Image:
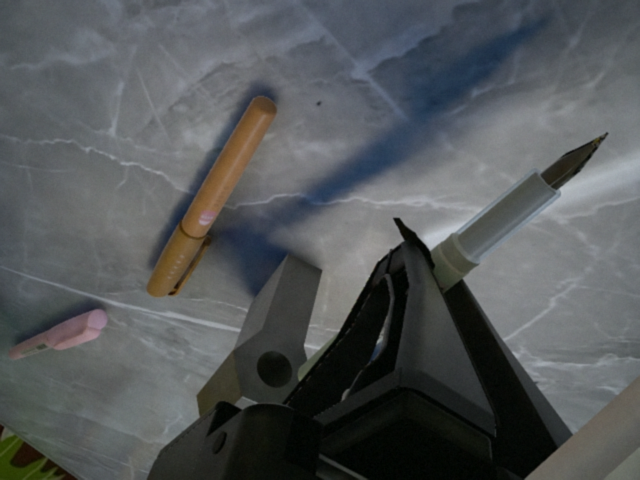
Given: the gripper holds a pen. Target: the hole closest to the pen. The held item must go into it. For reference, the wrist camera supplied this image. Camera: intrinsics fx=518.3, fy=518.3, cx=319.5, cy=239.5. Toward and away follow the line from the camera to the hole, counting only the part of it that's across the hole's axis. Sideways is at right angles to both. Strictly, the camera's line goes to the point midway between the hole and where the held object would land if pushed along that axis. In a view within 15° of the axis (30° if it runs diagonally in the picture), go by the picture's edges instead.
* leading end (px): [306, 379]
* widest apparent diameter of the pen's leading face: 26 px
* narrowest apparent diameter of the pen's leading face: 18 px
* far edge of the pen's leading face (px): [312, 372]
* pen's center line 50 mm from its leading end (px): [394, 306]
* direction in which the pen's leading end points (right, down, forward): [-0.57, 0.61, 0.55]

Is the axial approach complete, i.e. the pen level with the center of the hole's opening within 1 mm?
no
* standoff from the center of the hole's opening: 5 mm
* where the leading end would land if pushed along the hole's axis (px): [300, 384]

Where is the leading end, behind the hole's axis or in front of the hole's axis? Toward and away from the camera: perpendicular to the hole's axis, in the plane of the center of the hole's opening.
behind

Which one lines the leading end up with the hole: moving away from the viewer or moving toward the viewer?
toward

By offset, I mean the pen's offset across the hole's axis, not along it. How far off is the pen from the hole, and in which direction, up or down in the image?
11 mm down

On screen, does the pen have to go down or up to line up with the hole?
Up

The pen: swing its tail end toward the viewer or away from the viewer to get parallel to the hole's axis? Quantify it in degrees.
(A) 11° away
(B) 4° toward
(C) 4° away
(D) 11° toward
D
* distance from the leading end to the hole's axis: 12 mm
